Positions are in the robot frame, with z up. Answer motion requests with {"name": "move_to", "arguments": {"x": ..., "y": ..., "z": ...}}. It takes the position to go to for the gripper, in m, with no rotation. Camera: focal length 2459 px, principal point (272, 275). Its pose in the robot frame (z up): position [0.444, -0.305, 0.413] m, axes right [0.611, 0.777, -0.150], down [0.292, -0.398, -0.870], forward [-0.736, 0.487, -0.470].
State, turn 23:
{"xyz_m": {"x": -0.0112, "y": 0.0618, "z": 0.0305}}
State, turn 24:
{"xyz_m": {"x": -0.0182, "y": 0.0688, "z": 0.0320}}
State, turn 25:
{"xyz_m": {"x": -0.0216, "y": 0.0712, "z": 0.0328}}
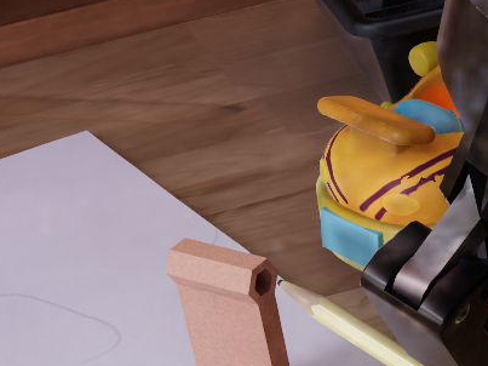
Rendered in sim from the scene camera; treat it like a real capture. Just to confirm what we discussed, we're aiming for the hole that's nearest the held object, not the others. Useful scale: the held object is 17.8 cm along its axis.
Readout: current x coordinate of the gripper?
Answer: -0.0216 m
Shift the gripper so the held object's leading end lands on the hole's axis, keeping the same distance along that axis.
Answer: {"name": "move_to", "arguments": {"x": -0.0224, "y": 0.0746, "z": 0.0284}}
